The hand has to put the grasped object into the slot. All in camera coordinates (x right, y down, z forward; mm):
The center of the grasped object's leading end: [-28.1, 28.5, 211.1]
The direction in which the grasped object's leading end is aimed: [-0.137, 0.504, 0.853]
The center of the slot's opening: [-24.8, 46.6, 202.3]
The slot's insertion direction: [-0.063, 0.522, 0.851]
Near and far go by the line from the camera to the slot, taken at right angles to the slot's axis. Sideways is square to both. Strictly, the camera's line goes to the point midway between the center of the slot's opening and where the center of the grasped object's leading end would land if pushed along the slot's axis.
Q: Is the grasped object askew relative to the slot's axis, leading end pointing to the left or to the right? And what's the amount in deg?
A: 4.0 degrees left
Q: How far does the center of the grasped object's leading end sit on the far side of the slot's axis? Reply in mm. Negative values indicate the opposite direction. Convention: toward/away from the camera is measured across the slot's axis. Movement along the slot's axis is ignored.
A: 20.3
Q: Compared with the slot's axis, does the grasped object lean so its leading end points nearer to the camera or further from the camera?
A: further
